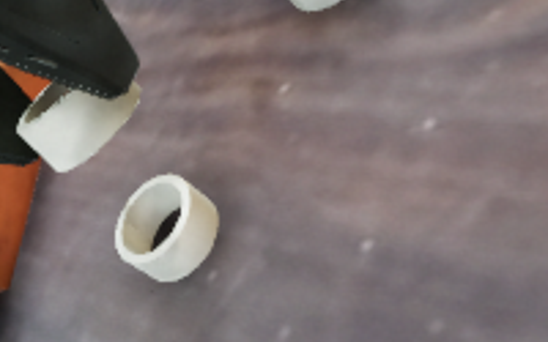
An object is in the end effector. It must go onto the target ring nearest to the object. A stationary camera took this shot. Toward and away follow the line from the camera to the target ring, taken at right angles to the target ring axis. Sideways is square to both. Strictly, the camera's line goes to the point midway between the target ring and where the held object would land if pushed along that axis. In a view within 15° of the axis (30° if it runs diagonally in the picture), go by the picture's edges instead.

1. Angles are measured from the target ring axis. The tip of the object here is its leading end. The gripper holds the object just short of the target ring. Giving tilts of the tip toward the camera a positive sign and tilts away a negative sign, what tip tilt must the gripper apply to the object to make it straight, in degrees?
-15°
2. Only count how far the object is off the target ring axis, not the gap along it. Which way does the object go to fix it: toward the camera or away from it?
Away from the camera, 4.7 mm.
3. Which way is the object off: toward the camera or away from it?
Toward the camera, 4.7 mm.
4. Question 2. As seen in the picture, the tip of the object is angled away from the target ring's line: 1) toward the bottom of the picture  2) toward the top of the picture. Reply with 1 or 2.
1
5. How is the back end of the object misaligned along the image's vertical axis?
Tilted up
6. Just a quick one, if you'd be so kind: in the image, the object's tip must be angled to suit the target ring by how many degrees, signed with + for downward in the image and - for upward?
-10°
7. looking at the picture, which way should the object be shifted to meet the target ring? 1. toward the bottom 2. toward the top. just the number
1
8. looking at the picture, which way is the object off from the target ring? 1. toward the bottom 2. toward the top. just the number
2
